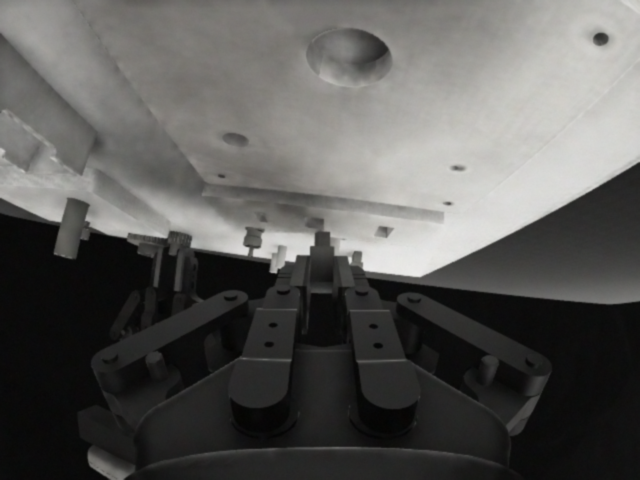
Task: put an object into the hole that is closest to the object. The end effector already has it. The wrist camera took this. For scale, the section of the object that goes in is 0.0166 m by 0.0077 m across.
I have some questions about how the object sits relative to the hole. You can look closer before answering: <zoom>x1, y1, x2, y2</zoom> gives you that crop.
<zoom>290, 200, 400, 310</zoom>
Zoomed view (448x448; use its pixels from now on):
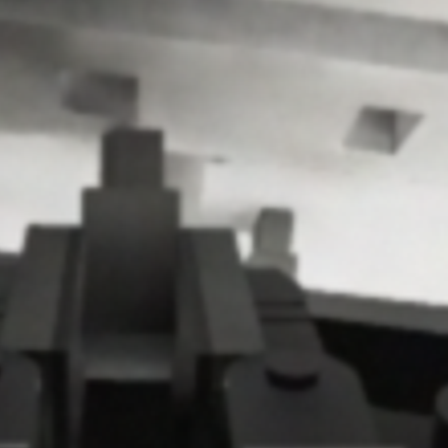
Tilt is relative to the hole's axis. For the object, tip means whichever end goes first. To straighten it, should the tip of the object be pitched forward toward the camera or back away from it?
The tip should be pitched forward toward the camera.
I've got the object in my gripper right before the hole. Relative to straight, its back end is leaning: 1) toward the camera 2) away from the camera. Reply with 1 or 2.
1
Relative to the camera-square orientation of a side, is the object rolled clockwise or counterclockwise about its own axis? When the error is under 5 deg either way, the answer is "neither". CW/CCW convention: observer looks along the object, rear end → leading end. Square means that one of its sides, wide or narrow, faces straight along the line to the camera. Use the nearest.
neither
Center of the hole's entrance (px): (96, 96)
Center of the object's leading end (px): (131, 155)
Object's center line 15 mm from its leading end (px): (129, 266)
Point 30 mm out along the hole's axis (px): (65, 325)
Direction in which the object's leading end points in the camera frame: [0.02, -0.92, 0.40]
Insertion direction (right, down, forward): [0.13, -0.96, 0.23]
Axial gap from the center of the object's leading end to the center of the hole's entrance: 7.3 mm
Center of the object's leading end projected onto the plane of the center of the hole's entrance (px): (138, 101)
